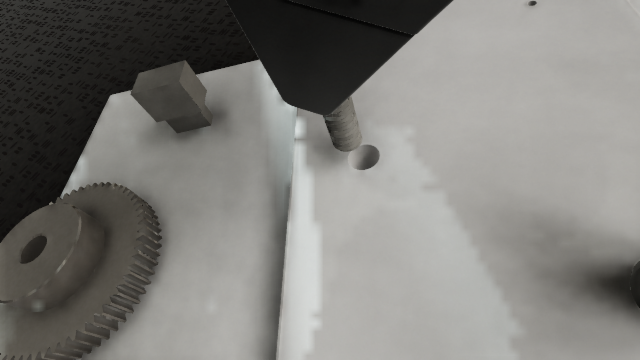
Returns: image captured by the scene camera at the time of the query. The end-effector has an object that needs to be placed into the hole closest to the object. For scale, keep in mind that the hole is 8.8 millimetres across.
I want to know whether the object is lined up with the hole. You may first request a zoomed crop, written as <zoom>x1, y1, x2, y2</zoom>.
<zoom>310, 80, 410, 180</zoom>
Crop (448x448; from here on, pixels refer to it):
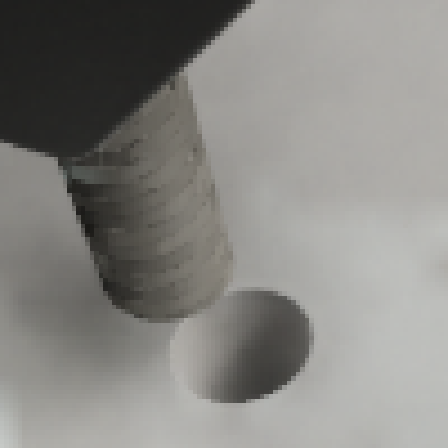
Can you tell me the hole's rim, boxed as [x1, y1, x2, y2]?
[172, 288, 309, 401]
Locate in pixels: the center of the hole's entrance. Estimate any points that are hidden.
(240, 343)
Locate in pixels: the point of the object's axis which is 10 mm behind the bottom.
(133, 160)
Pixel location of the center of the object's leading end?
(168, 273)
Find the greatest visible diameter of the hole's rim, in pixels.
140
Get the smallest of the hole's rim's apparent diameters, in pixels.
107
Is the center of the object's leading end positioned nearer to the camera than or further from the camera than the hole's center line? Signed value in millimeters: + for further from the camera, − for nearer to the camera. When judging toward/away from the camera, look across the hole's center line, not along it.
1.4
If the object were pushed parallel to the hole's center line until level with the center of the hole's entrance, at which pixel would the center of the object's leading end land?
(192, 342)
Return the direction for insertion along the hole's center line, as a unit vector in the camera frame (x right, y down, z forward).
[0.28, 0.55, 0.79]
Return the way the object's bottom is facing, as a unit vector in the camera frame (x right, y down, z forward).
[0.26, 0.56, 0.79]
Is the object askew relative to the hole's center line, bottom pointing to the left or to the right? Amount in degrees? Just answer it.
1.5° left
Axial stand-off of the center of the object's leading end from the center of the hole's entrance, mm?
7.1 mm
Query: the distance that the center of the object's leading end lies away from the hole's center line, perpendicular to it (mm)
3.2
